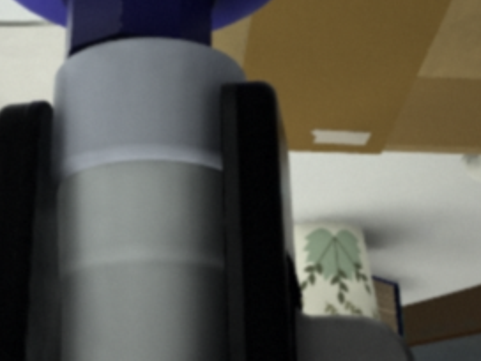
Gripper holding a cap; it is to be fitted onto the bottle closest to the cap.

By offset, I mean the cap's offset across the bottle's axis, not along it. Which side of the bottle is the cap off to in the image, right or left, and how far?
Right, 2 mm

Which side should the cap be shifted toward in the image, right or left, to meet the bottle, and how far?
Left, 2 mm

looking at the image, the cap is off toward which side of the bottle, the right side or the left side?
the right side
